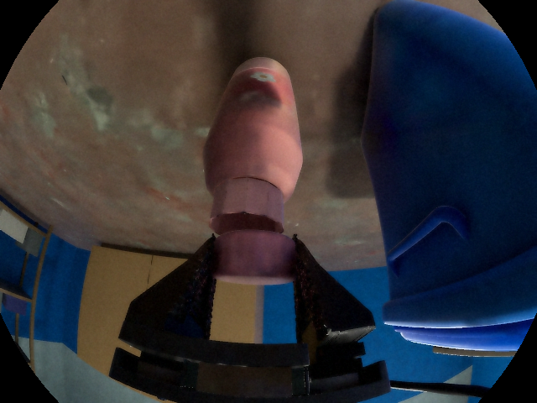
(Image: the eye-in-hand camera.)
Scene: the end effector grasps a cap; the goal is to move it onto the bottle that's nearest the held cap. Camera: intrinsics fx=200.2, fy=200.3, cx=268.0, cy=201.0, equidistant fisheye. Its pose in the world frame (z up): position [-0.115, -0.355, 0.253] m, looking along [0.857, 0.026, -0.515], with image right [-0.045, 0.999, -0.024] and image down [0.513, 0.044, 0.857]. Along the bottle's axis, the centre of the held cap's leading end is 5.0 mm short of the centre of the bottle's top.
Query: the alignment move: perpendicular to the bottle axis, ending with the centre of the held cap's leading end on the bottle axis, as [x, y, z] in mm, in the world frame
[-10.7, -6.1, 0.0]
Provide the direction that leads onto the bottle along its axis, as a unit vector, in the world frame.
[0.00, 0.00, -1.00]
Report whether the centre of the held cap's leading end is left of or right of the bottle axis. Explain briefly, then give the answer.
Leading end at [255, 242], bottle at [245, 229]
Gap along the axis ≈ 5.0 mm
Pushed straight on, it lands at [255, 235]
Its miss has a component of 10.3 px right
Scale that way ≈ 1.54 px/mm
Offset = 10.3 / 1.54 = 6.7 mm
Answer: Right
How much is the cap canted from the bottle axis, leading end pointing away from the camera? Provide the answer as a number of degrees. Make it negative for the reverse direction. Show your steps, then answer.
If it were straight, the cap would be seen about 71° from end-on
It's seen about 73° from end-on
Its tail end leans 73 - 71 = 2° away from the camera, so its leading end points toward the camera
Answer: -2
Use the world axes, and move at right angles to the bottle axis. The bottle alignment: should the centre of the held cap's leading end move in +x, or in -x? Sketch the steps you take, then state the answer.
Move right ≈ -6.7 mm, along [0.06, 1.00, 0.00]
Move away from the camera ≈ -10.3 mm, along [1.00, -0.06, 0.00]
x: -6.7 × 0.06 + -10.3 × 1.0 = -10.7 mm
Answer: -x
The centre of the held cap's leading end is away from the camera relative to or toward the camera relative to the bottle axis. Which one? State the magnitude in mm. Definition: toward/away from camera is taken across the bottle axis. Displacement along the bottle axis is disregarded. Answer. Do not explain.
Away, 10.3 mm
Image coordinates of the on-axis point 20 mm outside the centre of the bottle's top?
[243, 260]
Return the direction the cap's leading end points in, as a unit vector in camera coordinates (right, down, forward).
[0.01, -0.87, 0.49]
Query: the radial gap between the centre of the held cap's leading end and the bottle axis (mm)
12.3 mm
